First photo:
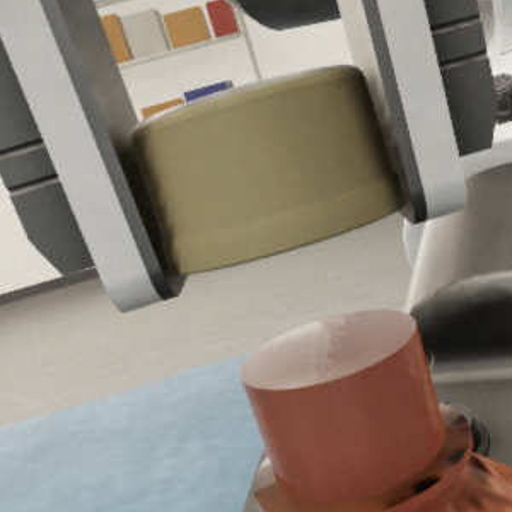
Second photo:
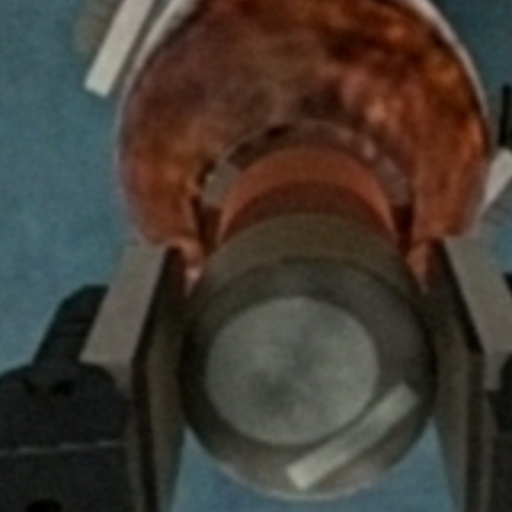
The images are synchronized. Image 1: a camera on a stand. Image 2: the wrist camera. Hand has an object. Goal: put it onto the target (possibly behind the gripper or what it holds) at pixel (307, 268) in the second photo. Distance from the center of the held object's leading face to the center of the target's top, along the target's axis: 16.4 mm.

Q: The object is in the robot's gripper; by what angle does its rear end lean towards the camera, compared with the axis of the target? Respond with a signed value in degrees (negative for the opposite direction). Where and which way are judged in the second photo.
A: 5
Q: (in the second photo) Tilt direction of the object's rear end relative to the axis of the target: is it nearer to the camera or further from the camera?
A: nearer
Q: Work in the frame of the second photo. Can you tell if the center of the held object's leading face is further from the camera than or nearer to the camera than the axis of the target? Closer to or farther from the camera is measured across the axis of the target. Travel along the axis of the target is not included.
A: further
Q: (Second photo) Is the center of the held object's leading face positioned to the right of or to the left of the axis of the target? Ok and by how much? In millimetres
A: 0.5 mm left
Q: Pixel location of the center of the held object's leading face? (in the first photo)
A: [290, 237]
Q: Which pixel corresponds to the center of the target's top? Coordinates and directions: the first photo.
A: [327, 345]
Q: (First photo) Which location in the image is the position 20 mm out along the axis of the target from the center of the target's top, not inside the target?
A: [284, 205]
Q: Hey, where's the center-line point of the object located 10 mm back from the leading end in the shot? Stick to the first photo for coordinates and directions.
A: [266, 160]
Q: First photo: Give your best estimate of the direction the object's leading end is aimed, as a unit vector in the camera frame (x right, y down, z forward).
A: [0.27, 0.94, 0.20]
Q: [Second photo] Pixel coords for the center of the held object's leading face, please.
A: [306, 334]
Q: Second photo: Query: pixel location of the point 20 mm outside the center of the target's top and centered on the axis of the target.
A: [310, 327]
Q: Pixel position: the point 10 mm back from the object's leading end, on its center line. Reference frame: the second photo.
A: [307, 361]
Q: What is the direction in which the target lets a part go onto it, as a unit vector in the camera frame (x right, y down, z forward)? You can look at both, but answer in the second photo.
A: [0.00, -0.23, 0.97]
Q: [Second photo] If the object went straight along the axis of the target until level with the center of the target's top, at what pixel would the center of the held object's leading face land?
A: [304, 285]
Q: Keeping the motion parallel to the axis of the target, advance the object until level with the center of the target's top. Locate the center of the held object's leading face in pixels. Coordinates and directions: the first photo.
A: [325, 352]
